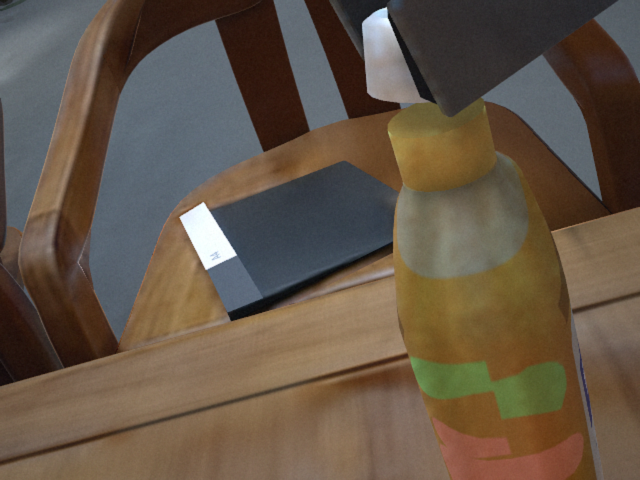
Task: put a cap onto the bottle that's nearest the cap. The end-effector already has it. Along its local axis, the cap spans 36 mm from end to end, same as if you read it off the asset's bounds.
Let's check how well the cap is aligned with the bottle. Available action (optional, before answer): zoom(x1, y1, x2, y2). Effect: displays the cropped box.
zoom(310, 10, 540, 240)
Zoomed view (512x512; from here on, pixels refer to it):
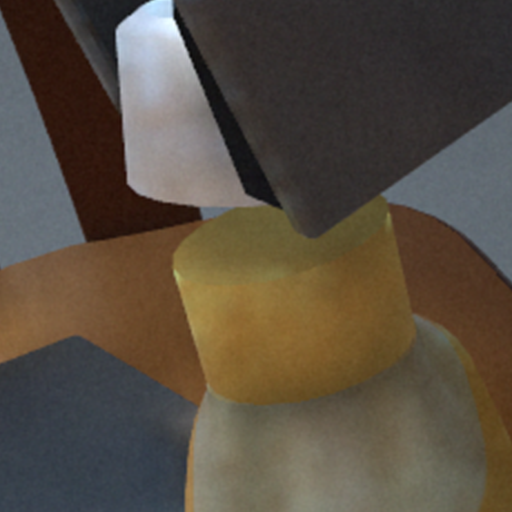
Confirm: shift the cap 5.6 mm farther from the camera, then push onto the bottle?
Not yet. That move goes the wrong way. Tilt the cap's back end 12° left and 5° closer to the camera, pivoting on its bottom. Shift the cap 5.6 mm closer to the camera. Then guide it straight on.
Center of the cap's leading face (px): (262, 169)
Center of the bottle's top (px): (278, 233)
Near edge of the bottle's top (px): (290, 276)
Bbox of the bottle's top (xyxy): [171, 185, 390, 285]
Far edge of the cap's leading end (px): (251, 137)
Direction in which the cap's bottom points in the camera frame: [0.10, 0.90, 0.43]
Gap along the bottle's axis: 5.9 mm
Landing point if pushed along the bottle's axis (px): (274, 215)
